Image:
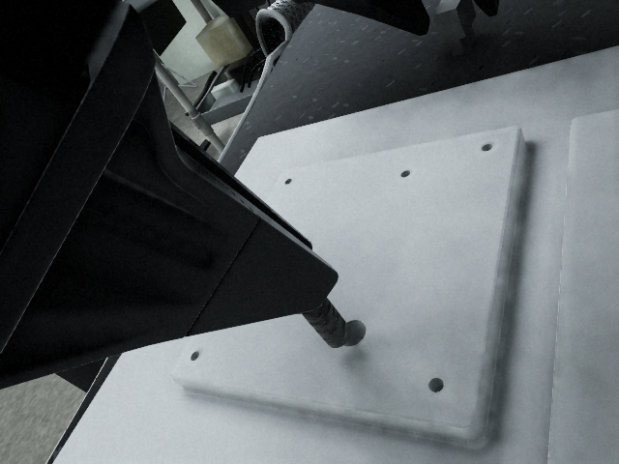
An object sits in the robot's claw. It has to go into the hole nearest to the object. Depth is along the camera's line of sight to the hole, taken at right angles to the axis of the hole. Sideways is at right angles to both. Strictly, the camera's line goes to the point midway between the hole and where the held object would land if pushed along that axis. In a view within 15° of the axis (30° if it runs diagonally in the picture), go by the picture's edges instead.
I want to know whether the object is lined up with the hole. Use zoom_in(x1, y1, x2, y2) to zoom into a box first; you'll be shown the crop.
zoom_in(290, 280, 400, 390)
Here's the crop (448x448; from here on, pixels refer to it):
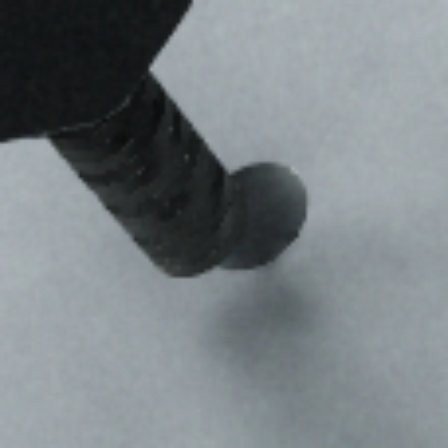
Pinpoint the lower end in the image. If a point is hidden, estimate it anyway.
(199, 228)
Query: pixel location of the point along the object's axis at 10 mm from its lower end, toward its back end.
(134, 148)
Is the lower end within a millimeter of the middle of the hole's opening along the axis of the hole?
No
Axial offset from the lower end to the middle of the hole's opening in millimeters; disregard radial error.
5.5 mm
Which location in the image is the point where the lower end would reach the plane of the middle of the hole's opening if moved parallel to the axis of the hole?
(233, 268)
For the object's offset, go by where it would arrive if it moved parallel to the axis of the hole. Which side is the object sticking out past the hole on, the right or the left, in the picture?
left
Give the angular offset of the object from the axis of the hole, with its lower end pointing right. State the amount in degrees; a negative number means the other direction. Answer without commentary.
-1
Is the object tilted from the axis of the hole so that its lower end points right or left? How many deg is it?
Left, 1°
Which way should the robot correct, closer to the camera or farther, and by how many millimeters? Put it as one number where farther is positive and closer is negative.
+2.8 mm
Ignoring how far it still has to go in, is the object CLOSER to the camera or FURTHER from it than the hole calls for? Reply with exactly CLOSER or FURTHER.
CLOSER
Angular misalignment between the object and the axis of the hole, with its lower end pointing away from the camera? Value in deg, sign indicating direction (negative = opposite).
0
